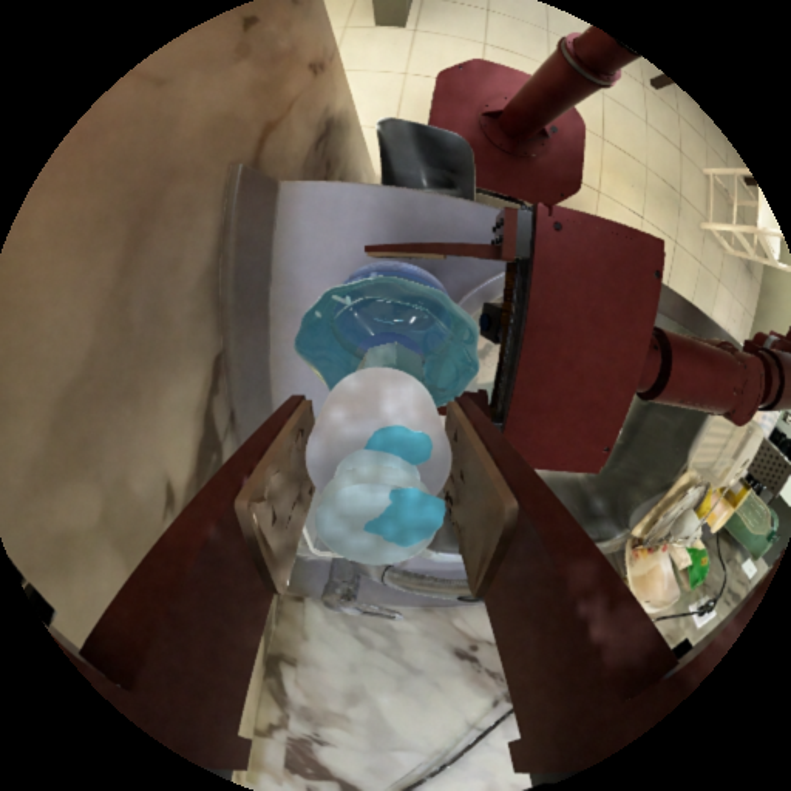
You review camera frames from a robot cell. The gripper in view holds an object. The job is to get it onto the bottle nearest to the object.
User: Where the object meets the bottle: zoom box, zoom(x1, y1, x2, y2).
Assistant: zoom(180, 250, 520, 590)
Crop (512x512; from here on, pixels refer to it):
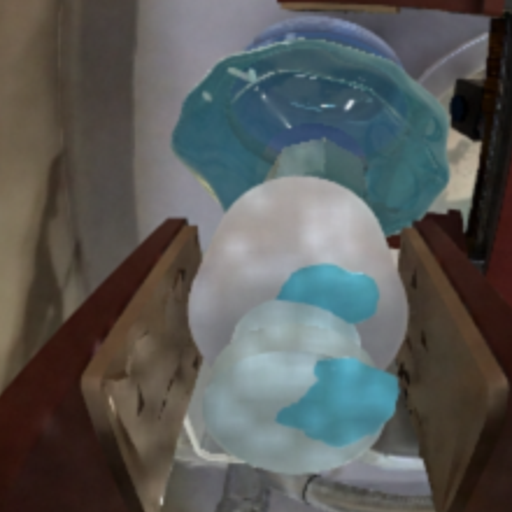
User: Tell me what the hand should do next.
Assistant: Tilt the object's tail end 7° farther from the camera, pivoting on its leading end. Shift the object 2.4 mm right. Then guide it straight on.
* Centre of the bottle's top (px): [314, 228]
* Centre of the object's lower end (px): [299, 260]
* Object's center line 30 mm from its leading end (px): [296, 372]
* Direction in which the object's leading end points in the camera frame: [-0.03, -0.36, 0.93]
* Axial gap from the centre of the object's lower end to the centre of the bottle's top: 11.9 mm
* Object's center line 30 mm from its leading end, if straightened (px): [287, 392]
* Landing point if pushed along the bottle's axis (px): [302, 228]
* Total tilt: 7°
